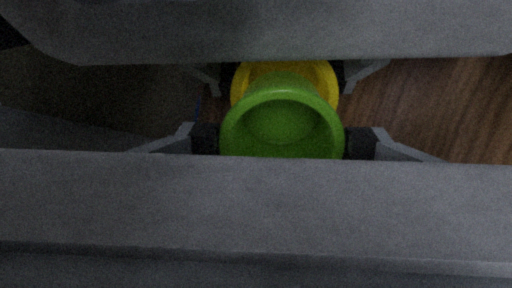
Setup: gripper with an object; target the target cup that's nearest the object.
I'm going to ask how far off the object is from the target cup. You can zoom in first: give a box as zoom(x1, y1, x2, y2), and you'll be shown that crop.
zoom(240, 10, 420, 190)
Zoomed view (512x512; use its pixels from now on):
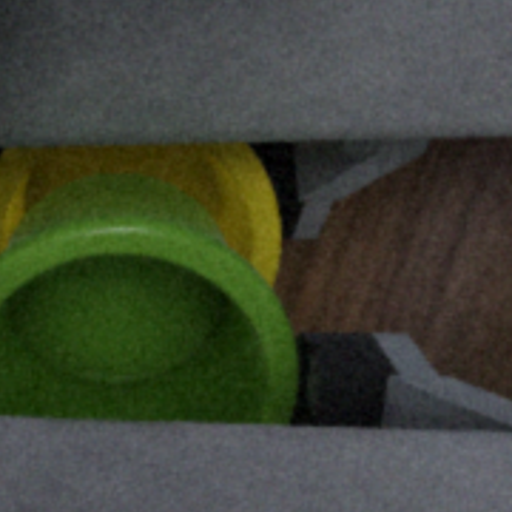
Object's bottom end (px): [116, 282]
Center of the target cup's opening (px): [125, 252]
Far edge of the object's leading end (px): [123, 381]
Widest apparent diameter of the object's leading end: 230 px
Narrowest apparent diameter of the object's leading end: 209 px
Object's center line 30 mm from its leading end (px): [116, 367]
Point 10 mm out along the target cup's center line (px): [127, 269]
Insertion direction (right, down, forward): [0.05, -0.40, 0.91]
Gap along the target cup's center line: 0.0064 m
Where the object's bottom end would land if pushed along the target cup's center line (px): [115, 271]
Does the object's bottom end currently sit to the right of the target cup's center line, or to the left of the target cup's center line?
Left
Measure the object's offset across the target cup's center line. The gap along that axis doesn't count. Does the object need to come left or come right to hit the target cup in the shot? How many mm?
Right, 2.0 mm
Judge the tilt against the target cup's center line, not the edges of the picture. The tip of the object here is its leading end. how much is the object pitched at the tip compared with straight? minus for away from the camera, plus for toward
+6°
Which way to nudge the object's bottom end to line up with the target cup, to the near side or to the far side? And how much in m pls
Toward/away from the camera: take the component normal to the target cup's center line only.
Near side, 0.0033 m
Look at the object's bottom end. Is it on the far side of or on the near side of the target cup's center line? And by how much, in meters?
Far side, 0.0033 m
